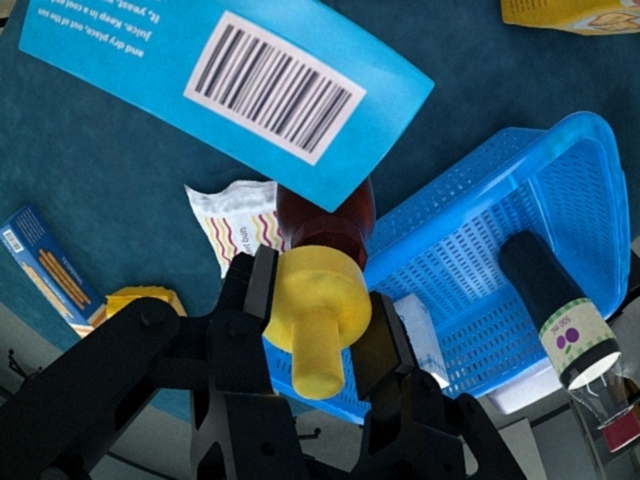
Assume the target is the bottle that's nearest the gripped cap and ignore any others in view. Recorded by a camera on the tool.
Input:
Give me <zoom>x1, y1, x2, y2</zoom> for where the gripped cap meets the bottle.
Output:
<zoom>220, 110, 540, 430</zoom>
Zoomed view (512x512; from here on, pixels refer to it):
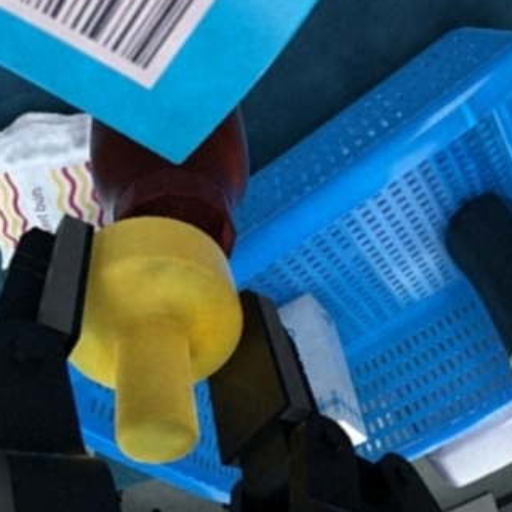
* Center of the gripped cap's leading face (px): (147, 288)
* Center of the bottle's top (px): (174, 241)
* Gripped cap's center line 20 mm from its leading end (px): (151, 347)
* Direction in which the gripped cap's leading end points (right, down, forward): [-0.06, -0.49, 0.87]
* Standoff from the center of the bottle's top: 21.8 mm
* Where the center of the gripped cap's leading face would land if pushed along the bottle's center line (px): (148, 231)
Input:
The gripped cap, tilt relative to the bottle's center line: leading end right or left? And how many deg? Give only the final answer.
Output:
3° left
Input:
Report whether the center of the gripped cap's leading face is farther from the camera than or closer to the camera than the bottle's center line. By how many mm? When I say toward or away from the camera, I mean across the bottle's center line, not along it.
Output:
3.6 mm closer
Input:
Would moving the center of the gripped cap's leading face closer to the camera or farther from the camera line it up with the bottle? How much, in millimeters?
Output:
3.6 mm farther
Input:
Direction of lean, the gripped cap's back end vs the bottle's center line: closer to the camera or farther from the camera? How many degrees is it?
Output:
6° closer
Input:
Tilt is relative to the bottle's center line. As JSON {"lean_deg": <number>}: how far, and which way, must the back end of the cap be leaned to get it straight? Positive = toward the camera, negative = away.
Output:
{"lean_deg": -6}
